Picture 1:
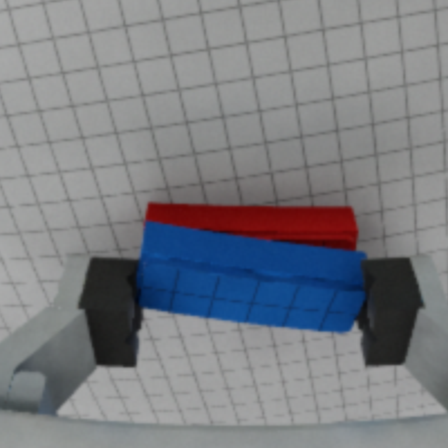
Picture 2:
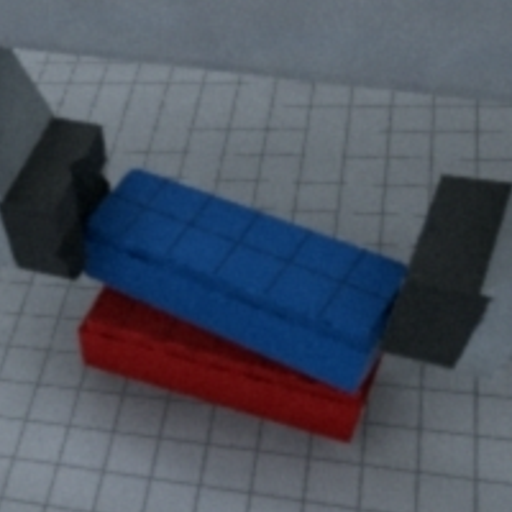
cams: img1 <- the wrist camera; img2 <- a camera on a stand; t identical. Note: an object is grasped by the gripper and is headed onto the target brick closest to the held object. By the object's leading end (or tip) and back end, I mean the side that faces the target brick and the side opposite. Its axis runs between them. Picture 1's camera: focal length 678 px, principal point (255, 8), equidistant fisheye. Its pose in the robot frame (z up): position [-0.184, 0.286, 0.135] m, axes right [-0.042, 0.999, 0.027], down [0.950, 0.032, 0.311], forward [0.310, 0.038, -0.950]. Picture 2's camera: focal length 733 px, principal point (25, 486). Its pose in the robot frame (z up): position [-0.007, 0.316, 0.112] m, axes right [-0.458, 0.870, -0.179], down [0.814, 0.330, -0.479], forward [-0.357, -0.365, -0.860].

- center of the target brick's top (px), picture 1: (250, 263)
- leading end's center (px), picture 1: (250, 264)
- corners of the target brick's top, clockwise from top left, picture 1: (145, 235), (355, 239), (348, 286), (148, 282)
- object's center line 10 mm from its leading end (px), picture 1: (251, 297)
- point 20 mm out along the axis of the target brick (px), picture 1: (252, 325)
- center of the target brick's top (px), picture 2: (226, 323)
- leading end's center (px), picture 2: (234, 293)
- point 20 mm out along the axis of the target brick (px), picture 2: (235, 227)
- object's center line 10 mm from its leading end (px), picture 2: (237, 250)
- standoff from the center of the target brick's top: 3.9 mm
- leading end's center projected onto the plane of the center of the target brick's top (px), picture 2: (232, 310)
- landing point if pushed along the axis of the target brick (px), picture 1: (250, 253)

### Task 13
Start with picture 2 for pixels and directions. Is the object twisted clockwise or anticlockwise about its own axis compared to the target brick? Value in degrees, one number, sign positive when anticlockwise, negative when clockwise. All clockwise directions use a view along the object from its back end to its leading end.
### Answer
-10

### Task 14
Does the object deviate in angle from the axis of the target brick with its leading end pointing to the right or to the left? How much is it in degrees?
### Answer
right, 1°

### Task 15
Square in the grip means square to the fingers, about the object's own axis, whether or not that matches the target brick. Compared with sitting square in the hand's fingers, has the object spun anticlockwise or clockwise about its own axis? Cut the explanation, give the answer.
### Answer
clockwise

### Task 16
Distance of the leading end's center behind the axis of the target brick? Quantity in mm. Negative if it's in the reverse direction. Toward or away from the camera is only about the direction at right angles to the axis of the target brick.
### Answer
2.8

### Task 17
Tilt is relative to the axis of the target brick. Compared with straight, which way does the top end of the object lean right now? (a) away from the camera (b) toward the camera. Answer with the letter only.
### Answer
b

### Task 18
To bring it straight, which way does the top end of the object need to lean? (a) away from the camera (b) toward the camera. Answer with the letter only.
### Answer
a
